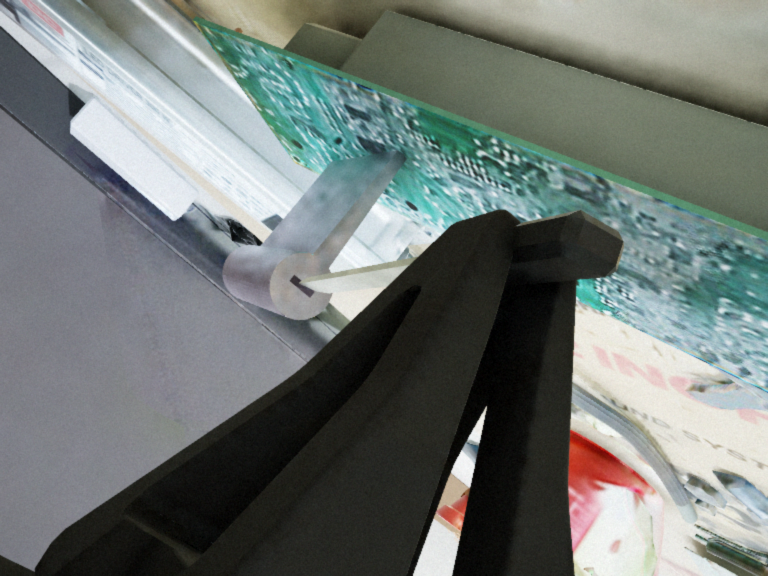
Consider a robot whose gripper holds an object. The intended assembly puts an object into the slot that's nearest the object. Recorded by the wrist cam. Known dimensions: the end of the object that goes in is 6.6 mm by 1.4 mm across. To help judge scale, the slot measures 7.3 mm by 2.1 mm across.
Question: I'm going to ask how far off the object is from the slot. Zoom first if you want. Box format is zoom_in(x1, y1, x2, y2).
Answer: zoom_in(260, 230, 360, 330)
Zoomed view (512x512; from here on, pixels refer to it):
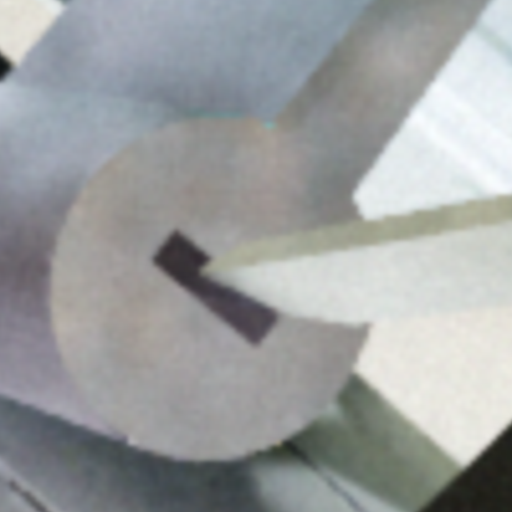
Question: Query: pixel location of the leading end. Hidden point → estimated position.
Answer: (246, 291)
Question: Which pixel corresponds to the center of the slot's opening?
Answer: (216, 288)
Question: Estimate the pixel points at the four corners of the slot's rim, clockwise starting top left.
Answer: (175, 228), (280, 316), (256, 348), (150, 260)
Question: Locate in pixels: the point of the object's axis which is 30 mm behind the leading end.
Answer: (465, 258)
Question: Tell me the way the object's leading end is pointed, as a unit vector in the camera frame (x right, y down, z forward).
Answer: [-0.40, 0.05, 0.91]
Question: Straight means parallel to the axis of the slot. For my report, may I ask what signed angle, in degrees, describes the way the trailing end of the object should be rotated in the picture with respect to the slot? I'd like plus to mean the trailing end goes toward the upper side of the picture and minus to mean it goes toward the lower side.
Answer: -7°
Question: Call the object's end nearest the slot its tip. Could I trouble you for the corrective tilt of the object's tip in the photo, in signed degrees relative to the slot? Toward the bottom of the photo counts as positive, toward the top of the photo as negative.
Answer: -7°
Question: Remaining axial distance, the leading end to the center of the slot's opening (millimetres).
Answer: 3 mm
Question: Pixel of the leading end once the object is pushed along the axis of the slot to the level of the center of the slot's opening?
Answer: (225, 286)
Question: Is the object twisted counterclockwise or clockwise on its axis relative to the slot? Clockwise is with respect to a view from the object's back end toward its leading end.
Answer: Counterclockwise
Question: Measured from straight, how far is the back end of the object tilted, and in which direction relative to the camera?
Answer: 4°, toward the camera
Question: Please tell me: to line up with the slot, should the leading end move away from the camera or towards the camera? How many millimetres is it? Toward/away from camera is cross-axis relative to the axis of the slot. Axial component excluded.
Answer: 0 mm
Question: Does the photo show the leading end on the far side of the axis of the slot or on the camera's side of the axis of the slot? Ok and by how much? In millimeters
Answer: 0 mm
